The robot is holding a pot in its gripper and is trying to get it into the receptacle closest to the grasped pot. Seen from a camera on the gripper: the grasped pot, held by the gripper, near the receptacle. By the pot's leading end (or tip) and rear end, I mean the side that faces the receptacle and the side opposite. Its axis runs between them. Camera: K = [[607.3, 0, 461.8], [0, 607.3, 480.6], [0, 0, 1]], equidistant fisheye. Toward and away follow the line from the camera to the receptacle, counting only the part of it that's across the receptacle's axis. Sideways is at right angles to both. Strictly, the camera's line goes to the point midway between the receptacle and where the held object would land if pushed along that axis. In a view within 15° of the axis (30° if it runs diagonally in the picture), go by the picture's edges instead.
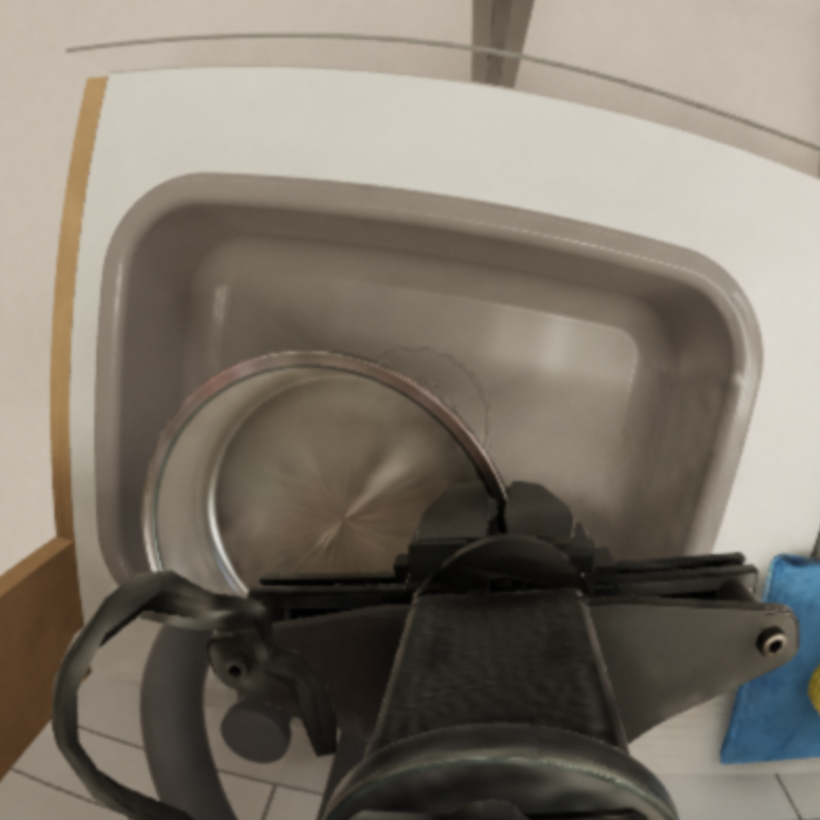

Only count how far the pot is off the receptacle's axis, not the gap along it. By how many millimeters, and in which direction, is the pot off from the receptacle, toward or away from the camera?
10 mm away from the camera
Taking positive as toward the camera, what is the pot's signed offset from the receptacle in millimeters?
-10 mm
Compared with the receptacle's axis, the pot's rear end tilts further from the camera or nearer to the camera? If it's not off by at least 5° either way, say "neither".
neither
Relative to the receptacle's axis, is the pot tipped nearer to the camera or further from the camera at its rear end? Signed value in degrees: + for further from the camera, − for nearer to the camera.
-1
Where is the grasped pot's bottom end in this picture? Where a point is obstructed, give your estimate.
(343, 519)
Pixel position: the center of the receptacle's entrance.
(399, 459)
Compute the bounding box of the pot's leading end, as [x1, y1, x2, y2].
[209, 366, 495, 650]
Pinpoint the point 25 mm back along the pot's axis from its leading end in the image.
(317, 551)
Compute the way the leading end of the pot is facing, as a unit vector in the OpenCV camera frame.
[0.08, -0.26, 0.96]
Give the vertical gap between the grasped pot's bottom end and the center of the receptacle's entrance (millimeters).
43 mm
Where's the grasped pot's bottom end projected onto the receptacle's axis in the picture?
(382, 502)
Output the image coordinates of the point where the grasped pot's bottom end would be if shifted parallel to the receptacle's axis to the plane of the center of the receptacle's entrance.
(367, 474)
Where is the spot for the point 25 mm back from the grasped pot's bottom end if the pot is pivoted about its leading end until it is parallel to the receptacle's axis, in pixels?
(324, 556)
